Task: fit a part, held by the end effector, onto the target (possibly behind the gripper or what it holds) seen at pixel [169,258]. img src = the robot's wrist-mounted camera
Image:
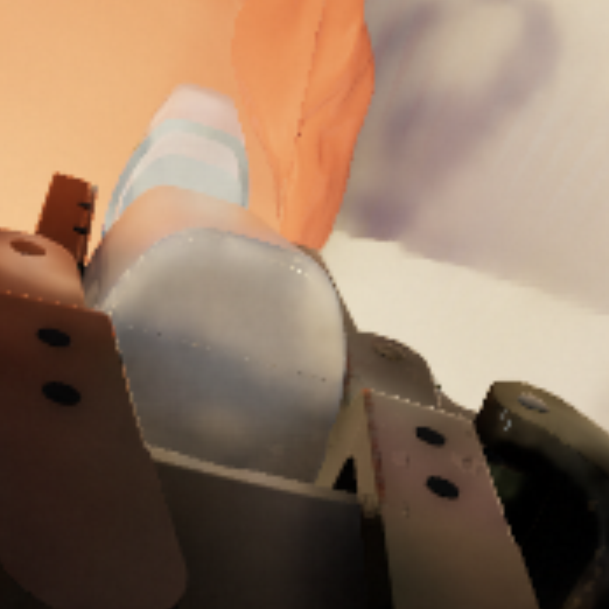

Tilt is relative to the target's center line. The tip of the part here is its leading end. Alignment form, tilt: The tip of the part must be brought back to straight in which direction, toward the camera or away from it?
The tip must be brought back 8° toward the camera.
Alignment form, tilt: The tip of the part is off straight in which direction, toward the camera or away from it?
The tip is off straight by 8° away from the camera.
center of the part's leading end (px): [164, 337]
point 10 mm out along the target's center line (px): [167, 274]
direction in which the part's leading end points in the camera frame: [-0.10, -0.08, 0.99]
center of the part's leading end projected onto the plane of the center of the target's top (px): [173, 259]
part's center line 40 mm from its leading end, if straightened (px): [148, 468]
